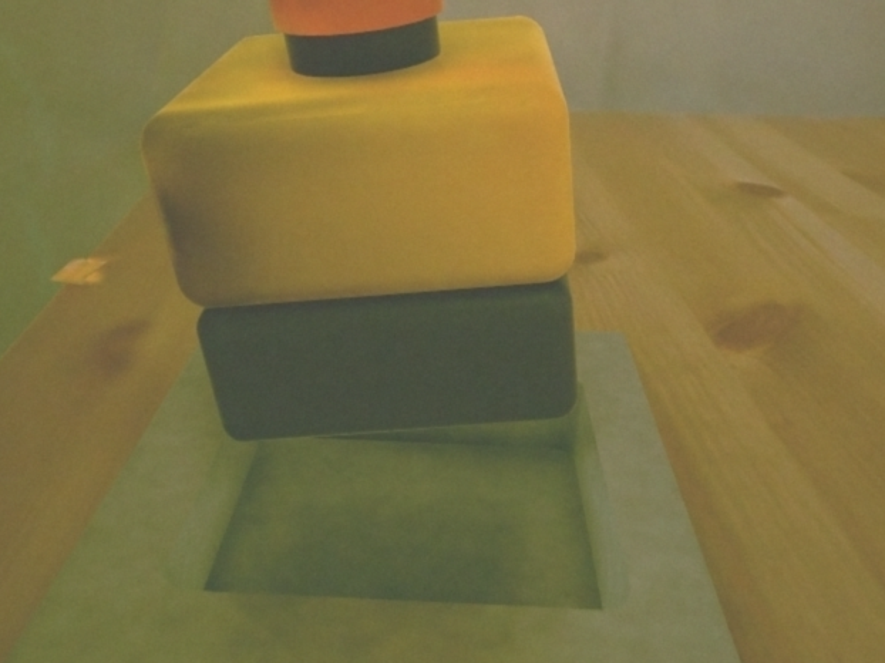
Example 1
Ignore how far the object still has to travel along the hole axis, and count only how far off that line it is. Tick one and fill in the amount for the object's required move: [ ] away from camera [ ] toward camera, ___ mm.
Toward camera, 35.4 mm
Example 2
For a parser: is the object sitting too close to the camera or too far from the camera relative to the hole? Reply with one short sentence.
It is too far from the camera.
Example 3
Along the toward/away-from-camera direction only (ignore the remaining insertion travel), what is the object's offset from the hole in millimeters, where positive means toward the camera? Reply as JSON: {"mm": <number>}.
{"mm": -35.4}
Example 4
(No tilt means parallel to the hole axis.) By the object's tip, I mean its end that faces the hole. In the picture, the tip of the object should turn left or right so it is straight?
left
